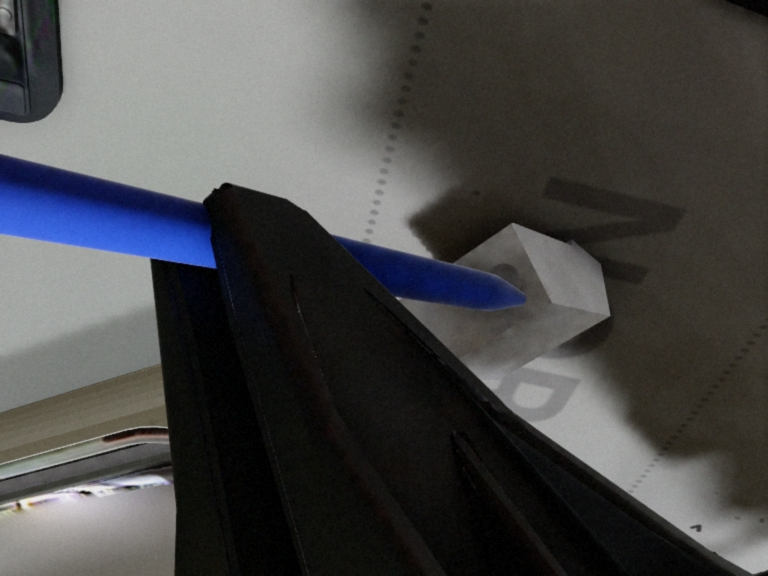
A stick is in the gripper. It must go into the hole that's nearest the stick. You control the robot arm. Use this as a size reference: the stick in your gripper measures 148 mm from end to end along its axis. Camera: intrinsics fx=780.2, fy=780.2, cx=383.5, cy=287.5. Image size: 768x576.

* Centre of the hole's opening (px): [501, 284]
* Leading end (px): [523, 299]
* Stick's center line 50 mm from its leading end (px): [349, 265]
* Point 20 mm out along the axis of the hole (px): [447, 272]
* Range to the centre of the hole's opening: 15.0 cm
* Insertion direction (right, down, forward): [0.58, 0.11, 0.81]
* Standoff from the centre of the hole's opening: 5.1 mm
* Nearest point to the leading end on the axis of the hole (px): [489, 281]
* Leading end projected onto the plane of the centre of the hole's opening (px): [535, 302]
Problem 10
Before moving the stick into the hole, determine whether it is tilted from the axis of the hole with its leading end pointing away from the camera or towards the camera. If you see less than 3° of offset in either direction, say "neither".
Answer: neither
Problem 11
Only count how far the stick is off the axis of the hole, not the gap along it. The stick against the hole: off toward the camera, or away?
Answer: toward the camera
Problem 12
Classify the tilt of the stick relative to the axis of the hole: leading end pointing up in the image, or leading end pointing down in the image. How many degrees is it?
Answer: 0°
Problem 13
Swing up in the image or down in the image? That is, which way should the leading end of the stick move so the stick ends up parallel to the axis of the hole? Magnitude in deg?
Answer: 0°
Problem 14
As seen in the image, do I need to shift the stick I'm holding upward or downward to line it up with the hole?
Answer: upward
